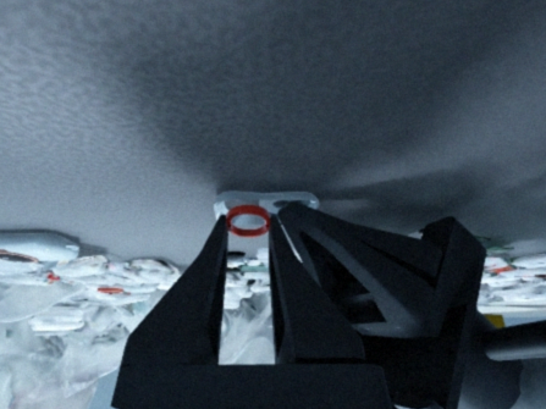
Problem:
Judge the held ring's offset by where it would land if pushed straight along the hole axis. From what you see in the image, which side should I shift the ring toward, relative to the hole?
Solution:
The right
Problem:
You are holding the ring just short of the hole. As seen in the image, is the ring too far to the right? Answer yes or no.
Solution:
No
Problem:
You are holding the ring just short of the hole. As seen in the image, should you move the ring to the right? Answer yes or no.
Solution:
Yes
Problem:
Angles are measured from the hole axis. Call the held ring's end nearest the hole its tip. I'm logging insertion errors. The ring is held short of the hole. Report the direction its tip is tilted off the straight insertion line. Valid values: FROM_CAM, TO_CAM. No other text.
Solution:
FROM_CAM
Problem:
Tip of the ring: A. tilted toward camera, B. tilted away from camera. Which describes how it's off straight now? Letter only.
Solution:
B
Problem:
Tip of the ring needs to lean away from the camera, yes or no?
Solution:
No
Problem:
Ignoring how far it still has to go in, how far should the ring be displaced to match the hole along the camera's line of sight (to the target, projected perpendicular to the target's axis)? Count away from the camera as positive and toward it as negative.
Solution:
+9.0 mm
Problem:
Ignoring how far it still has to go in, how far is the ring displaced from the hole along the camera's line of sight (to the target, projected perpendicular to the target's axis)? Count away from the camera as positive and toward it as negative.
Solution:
-9.0 mm
